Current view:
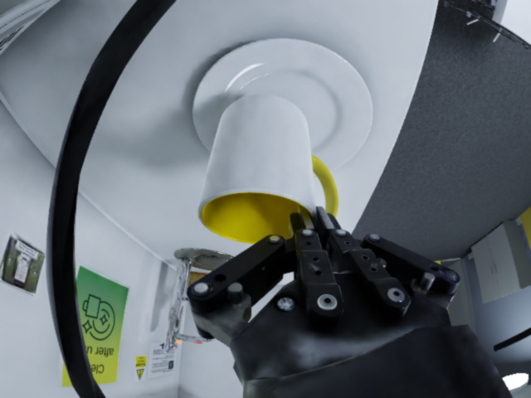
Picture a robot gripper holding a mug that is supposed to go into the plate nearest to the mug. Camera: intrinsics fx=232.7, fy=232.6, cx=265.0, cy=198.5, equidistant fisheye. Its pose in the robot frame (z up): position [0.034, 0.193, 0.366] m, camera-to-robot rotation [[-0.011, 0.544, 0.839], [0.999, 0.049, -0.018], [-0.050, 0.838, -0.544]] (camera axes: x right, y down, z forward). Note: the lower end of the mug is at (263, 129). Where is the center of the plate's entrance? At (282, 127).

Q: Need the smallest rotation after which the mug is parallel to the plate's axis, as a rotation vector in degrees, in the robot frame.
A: [0, -1, 0]
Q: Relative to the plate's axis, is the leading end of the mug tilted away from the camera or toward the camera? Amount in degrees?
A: Toward, 0.8°
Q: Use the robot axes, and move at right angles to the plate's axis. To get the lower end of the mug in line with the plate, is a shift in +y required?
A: Yes
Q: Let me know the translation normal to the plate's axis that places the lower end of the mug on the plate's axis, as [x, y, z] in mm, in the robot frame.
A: [12.5, 18.7, 0.0]
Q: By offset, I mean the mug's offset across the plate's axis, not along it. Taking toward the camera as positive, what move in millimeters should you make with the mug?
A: -12.6 mm
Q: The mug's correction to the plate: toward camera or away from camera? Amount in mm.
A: Away from camera, 12.6 mm.
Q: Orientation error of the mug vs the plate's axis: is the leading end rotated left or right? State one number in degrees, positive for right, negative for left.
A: -0.3
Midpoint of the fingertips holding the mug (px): (308, 218)
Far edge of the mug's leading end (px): (263, 158)
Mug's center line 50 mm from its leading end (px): (260, 171)
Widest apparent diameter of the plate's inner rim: 172 px
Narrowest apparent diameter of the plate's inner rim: 135 px
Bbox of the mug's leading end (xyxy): [220, 93, 307, 158]
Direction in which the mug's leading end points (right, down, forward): [0.05, -0.85, 0.53]
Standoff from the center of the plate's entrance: 2.10 cm
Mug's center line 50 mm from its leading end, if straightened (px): (260, 170)
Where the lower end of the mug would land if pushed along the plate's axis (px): (264, 116)
